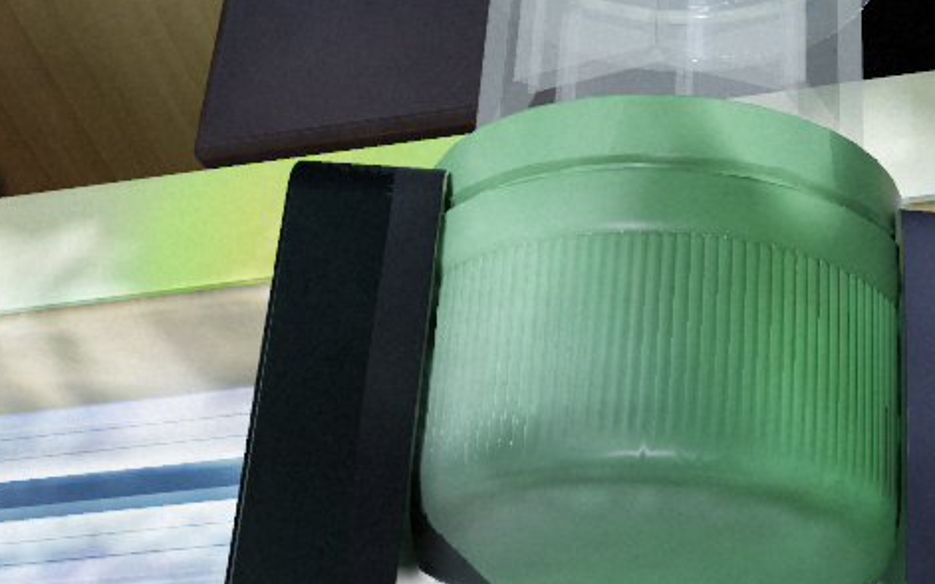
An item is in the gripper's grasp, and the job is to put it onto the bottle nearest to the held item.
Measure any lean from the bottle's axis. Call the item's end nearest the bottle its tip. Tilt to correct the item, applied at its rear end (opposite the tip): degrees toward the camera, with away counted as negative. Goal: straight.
4.4°
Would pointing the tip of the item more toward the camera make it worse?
Yes
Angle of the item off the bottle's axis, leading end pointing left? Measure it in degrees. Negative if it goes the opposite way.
+0.1
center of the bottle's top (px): (667, 157)
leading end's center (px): (665, 207)
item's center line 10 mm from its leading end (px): (657, 387)
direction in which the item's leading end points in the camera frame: [0.01, -0.85, 0.53]
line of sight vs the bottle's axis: 58.1°
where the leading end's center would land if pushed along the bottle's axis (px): (667, 159)
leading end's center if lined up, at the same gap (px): (665, 205)
